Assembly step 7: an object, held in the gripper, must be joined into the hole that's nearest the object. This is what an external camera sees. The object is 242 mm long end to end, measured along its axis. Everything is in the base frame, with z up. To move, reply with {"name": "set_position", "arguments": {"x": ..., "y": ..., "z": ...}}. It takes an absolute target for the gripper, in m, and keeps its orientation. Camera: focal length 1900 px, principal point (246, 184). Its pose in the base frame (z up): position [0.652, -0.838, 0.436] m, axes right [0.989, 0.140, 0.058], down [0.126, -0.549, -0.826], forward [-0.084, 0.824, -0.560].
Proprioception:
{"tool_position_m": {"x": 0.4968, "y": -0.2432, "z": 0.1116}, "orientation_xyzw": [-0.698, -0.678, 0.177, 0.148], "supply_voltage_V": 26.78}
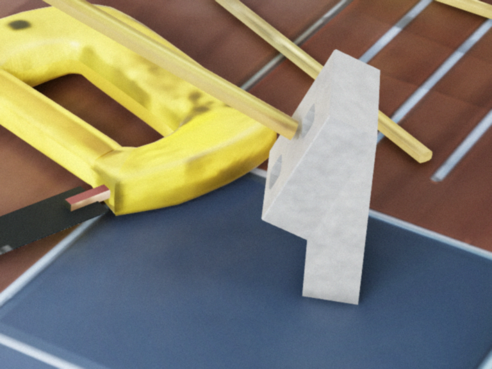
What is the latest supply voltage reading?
26.78 V
